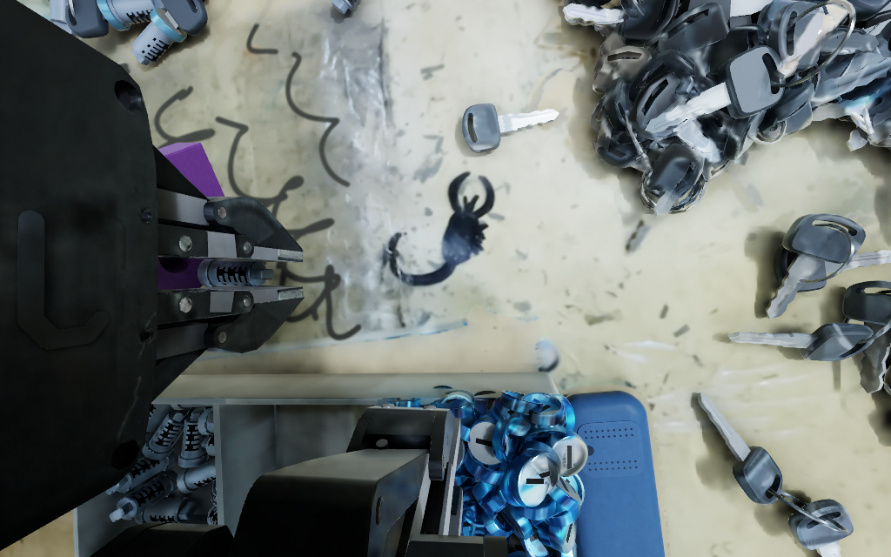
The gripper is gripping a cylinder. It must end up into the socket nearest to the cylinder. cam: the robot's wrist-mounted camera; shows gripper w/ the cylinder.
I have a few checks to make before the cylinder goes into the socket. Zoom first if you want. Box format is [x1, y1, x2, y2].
[100, 190, 260, 350]
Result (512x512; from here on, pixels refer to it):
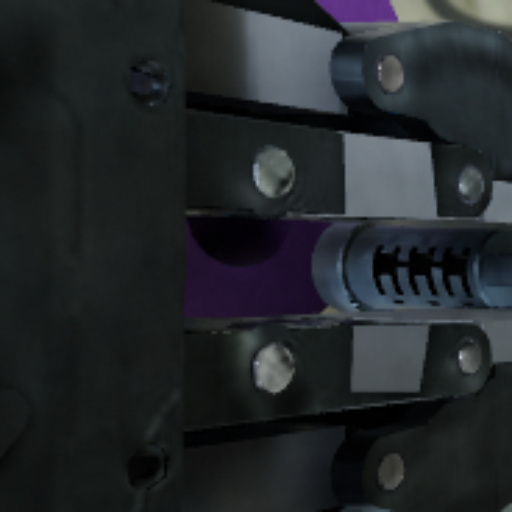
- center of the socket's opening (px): x=242, y=208
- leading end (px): x=351, y=266
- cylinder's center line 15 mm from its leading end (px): x=440, y=268
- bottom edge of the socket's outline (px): x=241, y=267
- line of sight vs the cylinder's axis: 46.1°
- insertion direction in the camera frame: [-0.99, -0.03, 0.12]
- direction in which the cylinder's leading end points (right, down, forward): [-0.99, -0.02, 0.16]
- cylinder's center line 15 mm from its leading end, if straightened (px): x=443, y=268
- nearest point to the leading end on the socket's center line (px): x=329, y=210
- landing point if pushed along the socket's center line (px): x=266, y=263
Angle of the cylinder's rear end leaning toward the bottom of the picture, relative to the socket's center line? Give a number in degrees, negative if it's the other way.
-0.4
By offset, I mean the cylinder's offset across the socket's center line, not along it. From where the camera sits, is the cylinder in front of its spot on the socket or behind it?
behind
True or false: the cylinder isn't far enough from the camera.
False
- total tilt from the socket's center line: 2.3°
